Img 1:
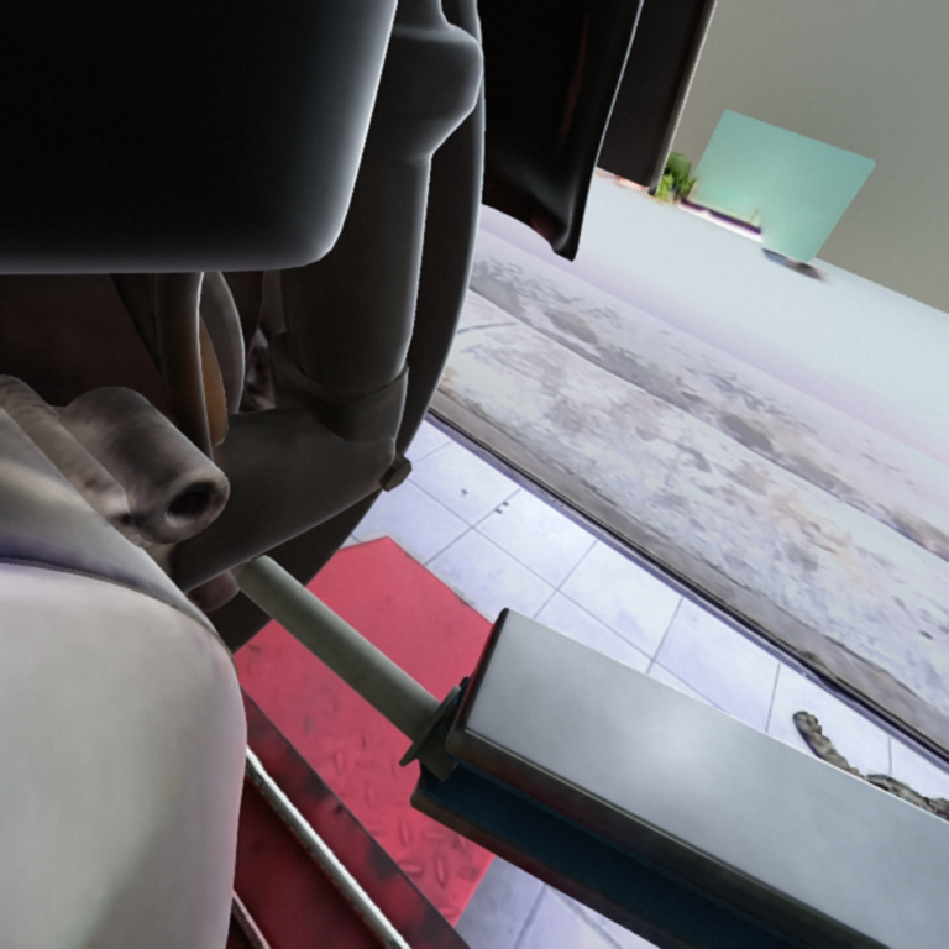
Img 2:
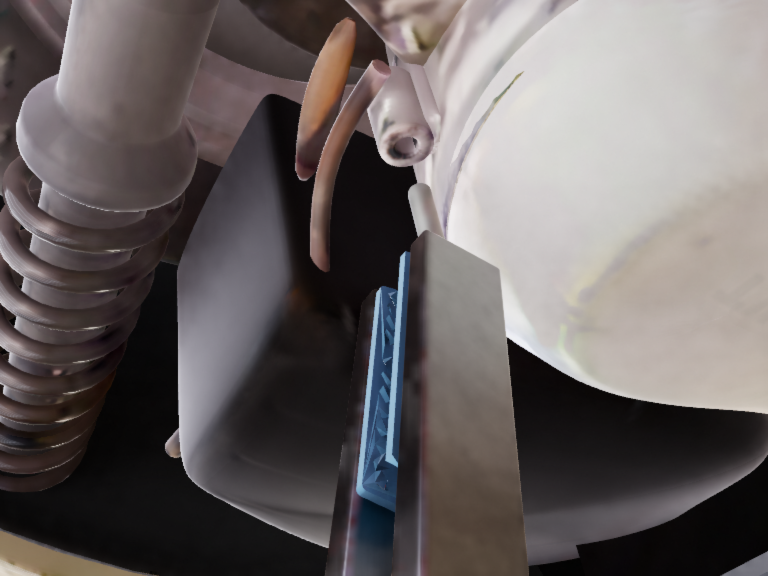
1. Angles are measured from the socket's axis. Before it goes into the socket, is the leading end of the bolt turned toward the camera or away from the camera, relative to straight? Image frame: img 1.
toward
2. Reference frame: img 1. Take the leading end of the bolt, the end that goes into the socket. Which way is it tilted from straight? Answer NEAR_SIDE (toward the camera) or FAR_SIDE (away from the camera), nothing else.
NEAR_SIDE
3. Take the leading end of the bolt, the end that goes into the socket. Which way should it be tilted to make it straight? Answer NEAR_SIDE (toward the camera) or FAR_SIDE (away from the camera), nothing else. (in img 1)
FAR_SIDE
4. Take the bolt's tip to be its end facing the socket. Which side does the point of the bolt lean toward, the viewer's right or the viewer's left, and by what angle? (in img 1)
The viewer's left, 4°
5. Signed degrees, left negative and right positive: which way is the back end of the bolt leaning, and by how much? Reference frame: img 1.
+4°
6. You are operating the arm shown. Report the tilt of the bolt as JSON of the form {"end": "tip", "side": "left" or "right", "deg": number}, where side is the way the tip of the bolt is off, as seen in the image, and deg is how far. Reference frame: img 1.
{"end": "tip", "side": "left", "deg": 4}
